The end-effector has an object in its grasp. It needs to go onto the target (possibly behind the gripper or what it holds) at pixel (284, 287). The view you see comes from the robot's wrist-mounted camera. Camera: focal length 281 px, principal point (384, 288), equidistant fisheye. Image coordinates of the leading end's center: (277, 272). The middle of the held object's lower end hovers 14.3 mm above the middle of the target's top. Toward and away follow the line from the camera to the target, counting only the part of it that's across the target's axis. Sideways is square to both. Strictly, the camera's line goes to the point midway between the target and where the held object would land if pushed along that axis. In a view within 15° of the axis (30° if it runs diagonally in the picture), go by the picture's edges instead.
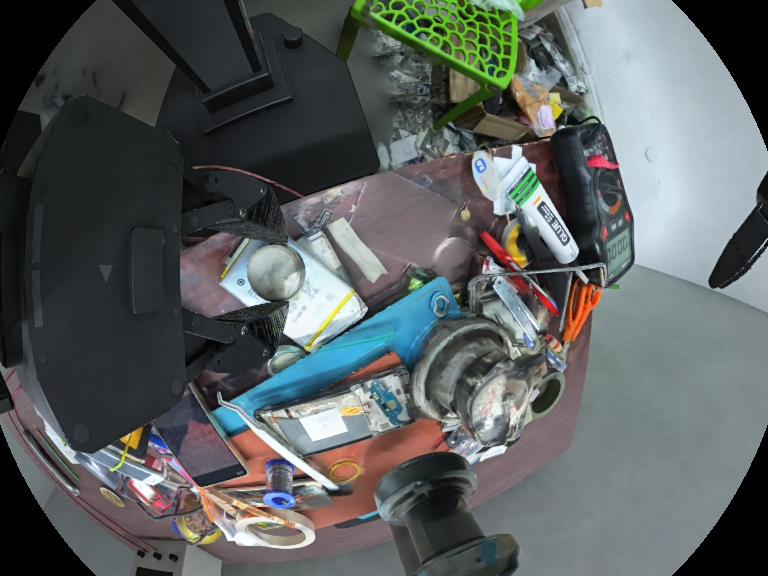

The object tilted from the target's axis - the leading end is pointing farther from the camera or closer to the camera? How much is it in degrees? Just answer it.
12 degrees farther
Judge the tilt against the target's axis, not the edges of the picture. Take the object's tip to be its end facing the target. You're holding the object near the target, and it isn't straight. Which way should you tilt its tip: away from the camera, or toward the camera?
toward
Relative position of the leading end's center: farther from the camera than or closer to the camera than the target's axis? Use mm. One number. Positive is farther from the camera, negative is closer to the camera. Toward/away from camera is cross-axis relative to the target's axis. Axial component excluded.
-13
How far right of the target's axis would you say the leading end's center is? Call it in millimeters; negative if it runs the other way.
-10
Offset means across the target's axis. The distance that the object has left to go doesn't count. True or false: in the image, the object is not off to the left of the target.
False
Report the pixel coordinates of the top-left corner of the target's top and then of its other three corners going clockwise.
(266, 217), (354, 290), (304, 348), (217, 283)
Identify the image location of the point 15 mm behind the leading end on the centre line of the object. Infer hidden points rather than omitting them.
(275, 272)
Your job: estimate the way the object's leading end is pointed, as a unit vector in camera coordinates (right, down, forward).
[-0.25, -0.05, 0.97]
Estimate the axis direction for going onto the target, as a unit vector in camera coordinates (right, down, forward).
[-0.23, -0.28, 0.93]
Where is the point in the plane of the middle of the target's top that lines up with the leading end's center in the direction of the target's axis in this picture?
(280, 268)
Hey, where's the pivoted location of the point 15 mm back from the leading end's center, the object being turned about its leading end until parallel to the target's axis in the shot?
(274, 277)
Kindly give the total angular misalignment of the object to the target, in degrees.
13
